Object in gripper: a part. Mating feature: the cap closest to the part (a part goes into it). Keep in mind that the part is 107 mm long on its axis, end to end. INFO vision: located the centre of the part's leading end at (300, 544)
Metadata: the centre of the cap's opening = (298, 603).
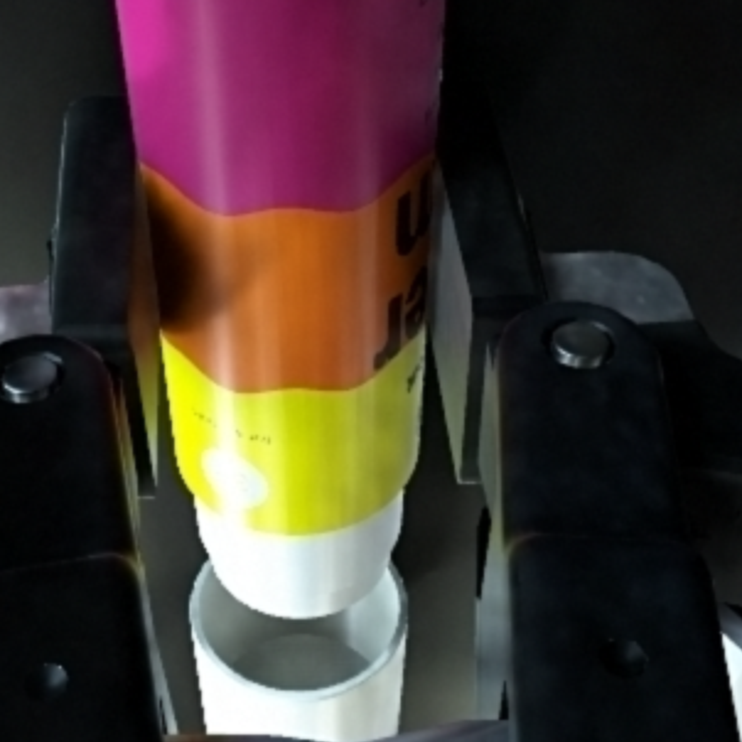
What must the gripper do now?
It's lined up and straight, so push it straight in.

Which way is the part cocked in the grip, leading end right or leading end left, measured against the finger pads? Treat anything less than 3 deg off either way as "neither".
neither
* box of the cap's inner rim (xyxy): [197, 524, 399, 691]
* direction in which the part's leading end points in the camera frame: [0.05, 0.72, 0.70]
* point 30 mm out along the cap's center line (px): (294, 461)

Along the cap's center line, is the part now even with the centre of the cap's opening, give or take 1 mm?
no
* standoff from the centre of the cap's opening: 13.4 mm
